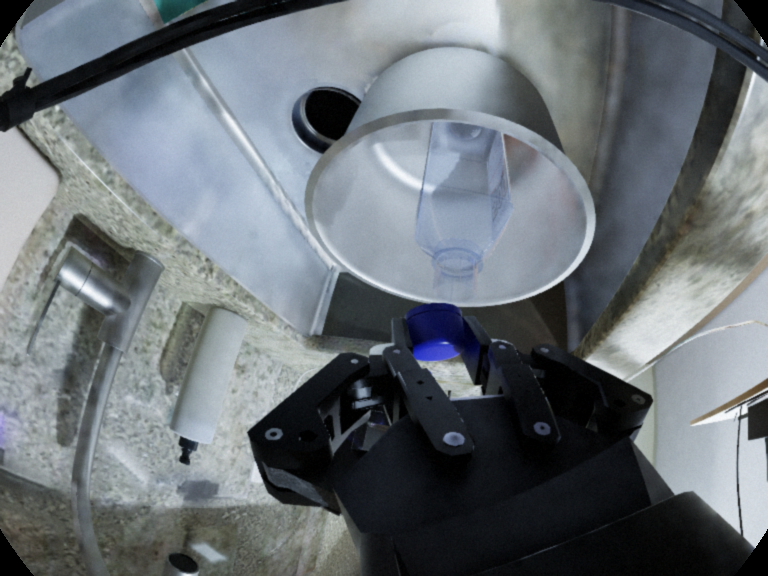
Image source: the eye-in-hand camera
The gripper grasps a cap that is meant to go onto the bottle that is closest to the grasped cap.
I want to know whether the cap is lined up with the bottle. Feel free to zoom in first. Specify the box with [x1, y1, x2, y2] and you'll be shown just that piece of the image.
[370, 230, 510, 370]
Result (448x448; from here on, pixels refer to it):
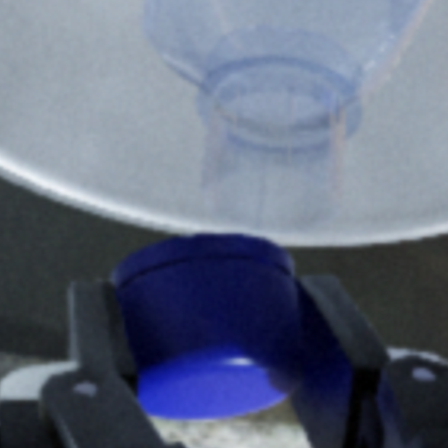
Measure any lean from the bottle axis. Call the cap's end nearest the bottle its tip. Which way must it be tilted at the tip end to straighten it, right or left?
right
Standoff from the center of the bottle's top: 16 mm
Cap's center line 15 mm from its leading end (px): [210, 357]
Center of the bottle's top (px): [270, 203]
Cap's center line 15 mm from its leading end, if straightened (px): [190, 357]
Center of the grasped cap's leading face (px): [201, 276]
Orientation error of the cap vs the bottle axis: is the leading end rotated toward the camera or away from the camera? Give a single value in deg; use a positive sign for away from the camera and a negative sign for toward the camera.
2
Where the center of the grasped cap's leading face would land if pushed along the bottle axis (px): [212, 194]
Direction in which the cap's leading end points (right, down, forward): [-0.03, -0.86, 0.51]
